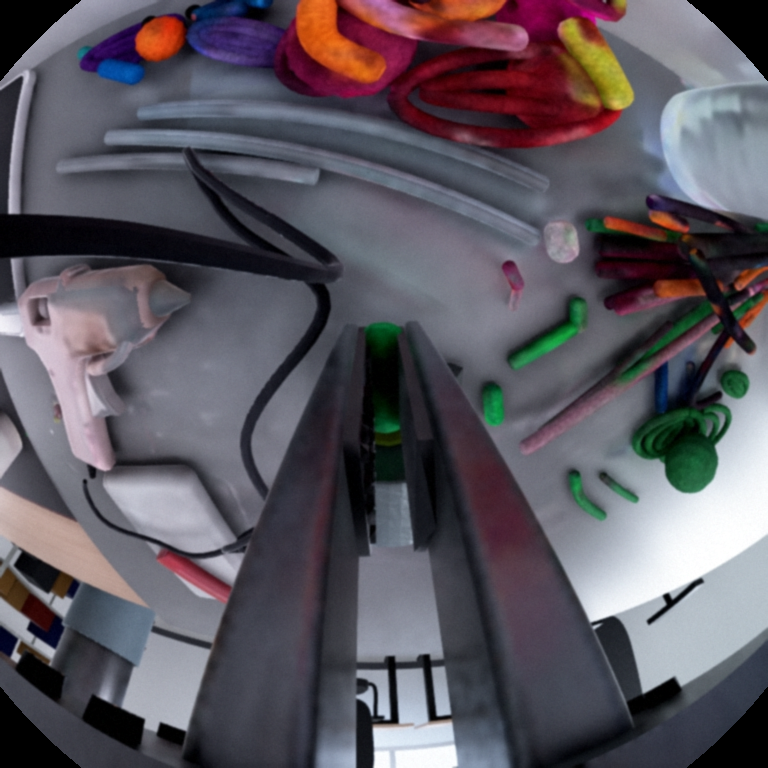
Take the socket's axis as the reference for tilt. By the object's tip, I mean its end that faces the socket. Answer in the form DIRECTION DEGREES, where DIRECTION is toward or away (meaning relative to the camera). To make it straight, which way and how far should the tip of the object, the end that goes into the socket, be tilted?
away 4
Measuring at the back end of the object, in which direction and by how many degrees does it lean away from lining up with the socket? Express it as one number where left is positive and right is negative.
+2°
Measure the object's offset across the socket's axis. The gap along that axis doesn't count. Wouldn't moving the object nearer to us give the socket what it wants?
No
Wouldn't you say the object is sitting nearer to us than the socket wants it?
Yes
